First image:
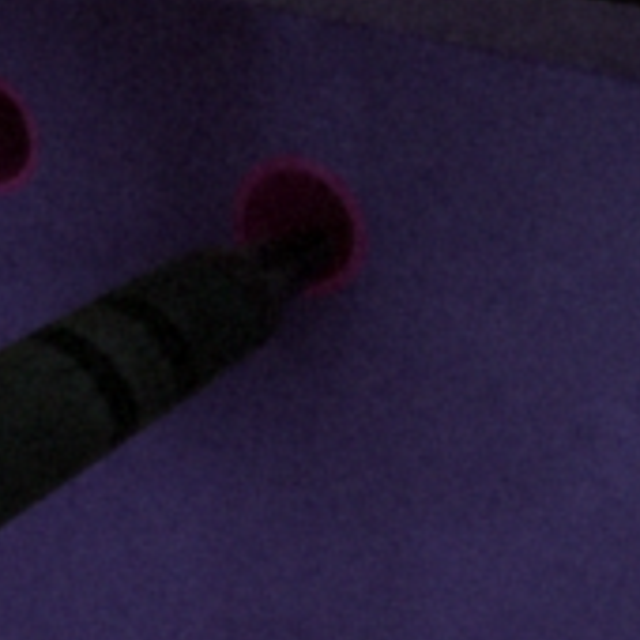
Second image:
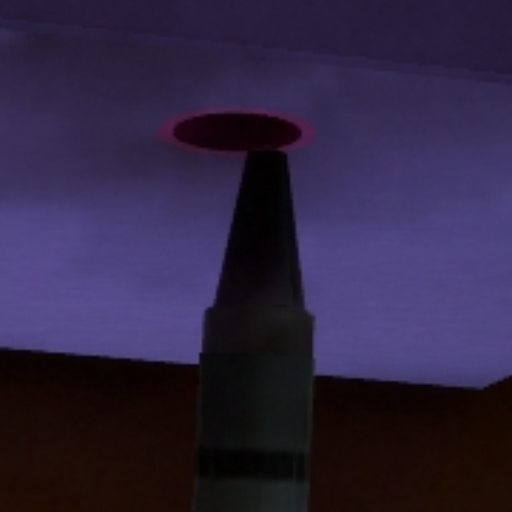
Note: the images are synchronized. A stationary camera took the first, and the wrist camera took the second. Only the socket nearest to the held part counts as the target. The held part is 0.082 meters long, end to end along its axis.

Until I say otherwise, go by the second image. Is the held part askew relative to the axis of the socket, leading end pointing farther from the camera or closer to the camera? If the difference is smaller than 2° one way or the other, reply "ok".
Closer

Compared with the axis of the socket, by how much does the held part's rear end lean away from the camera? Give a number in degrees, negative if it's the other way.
5.0

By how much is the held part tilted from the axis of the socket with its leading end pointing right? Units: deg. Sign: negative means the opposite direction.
1.5

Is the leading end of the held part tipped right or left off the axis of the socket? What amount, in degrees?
Right, 1.5°

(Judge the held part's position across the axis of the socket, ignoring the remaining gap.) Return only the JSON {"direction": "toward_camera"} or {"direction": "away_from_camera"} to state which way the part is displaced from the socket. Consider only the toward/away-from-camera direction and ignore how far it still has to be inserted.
{"direction": "away_from_camera"}

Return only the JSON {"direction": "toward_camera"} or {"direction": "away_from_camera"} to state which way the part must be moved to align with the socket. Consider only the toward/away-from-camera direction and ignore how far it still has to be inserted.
{"direction": "toward_camera"}

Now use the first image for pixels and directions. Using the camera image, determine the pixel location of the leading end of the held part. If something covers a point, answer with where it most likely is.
[321, 243]

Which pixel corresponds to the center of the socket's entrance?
[297, 229]

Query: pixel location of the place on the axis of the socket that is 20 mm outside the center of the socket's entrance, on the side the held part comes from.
[131, 300]

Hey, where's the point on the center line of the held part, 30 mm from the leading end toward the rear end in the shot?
[46, 415]

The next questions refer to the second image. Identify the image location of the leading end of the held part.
[267, 145]

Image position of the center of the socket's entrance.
[236, 132]

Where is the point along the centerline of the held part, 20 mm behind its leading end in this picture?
[253, 427]

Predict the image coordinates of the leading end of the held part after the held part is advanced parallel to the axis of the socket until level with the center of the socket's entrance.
[267, 137]

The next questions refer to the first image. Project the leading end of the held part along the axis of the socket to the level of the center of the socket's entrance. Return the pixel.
[325, 241]
